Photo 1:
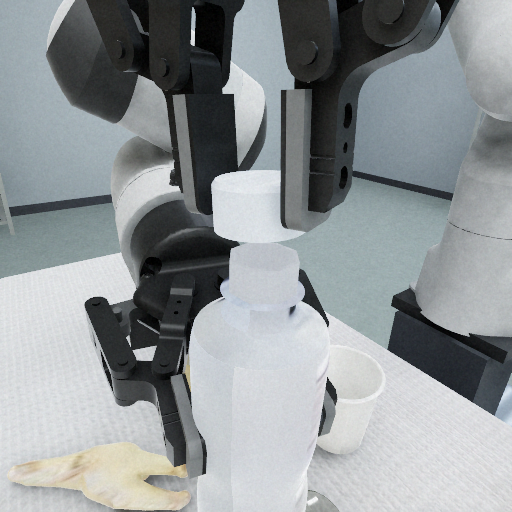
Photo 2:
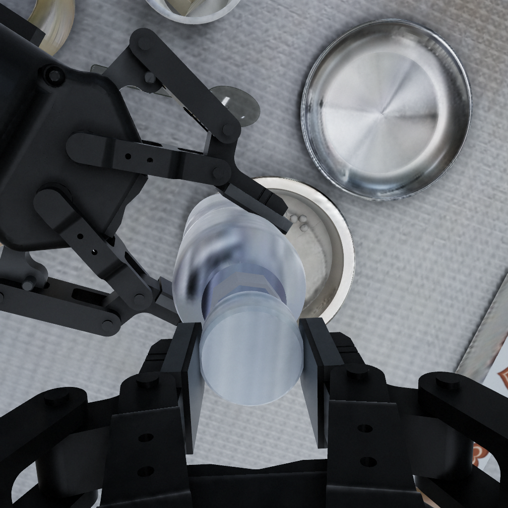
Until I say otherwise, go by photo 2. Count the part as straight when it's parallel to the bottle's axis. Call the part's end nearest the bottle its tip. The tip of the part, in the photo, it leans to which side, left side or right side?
right

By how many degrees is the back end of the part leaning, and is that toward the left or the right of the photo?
4°, toward the left.

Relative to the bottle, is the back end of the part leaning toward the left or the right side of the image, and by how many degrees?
Toward the left side, 4 degrees

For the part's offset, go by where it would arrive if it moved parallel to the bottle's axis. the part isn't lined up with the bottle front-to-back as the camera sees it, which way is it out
back, away from the camera

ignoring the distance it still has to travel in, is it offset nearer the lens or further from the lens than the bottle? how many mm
further from the lens, 3.2 mm
